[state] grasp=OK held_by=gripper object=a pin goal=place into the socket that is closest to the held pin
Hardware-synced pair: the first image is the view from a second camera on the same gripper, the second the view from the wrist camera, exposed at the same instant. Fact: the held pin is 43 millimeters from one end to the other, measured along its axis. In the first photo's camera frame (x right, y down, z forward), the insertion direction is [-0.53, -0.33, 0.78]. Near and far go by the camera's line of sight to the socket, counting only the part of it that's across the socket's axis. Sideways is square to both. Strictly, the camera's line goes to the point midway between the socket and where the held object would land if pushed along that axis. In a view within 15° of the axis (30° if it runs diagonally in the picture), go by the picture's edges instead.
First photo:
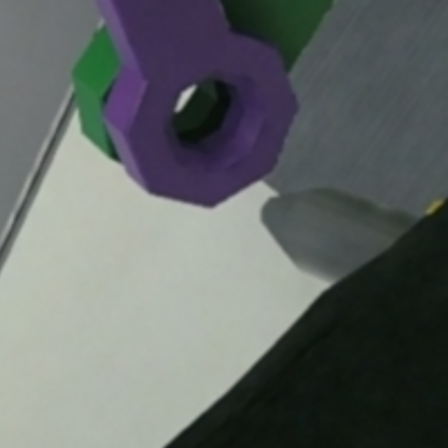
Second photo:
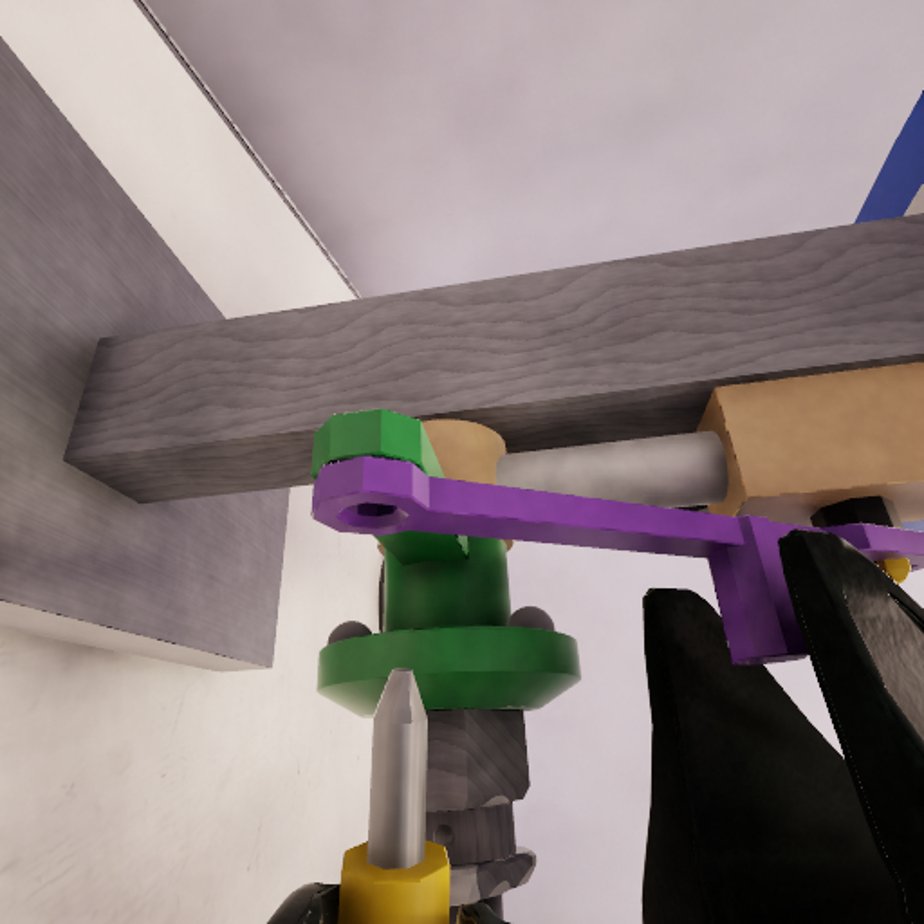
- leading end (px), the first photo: (271, 211)
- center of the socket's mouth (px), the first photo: (214, 121)
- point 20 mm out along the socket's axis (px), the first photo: (314, 194)
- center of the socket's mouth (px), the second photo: (372, 515)
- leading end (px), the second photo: (401, 669)
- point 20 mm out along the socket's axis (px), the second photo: (368, 647)
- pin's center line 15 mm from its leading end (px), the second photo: (397, 793)
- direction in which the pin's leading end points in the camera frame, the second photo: [0.01, -0.97, 0.25]
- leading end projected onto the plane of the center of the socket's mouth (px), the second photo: (402, 505)
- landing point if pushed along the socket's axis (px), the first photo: (156, 121)
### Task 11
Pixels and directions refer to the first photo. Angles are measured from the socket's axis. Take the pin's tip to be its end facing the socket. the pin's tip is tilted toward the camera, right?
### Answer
yes
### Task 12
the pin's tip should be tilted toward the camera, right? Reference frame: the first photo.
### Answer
no
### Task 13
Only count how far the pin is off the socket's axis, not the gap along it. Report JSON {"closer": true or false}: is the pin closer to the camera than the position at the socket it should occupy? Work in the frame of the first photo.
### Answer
{"closer": true}
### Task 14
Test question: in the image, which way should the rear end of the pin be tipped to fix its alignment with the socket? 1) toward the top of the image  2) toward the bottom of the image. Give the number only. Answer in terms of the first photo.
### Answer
2
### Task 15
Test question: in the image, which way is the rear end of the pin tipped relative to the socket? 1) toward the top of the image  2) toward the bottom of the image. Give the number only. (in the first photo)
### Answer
1
